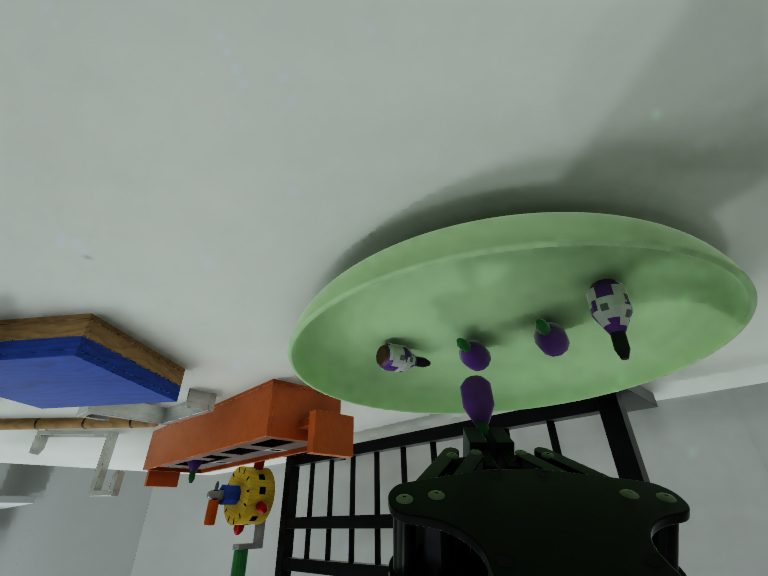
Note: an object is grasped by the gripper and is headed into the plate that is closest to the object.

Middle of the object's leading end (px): [474, 380]
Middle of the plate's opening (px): [495, 366]
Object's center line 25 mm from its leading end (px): [482, 429]
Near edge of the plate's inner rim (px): [487, 255]
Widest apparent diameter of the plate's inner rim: 459 px
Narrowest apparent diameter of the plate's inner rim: 156 px
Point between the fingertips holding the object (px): [480, 444]
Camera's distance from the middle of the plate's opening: 19.7 cm
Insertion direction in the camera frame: [-0.02, -0.86, 0.51]
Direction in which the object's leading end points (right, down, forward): [-0.01, -0.77, 0.64]
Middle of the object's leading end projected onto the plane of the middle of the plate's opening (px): [474, 376]
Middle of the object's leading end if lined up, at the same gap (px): [496, 370]
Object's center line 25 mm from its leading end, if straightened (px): [481, 431]

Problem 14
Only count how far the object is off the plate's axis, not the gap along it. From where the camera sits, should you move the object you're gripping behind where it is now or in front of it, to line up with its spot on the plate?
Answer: In front

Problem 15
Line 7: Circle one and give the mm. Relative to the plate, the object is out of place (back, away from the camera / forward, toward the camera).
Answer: Back, away from the camera, 12.5 mm

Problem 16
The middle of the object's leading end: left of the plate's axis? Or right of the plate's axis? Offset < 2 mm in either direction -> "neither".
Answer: Left

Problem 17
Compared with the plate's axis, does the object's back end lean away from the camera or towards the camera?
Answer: Towards

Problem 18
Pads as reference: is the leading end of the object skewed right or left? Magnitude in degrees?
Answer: 0 degrees
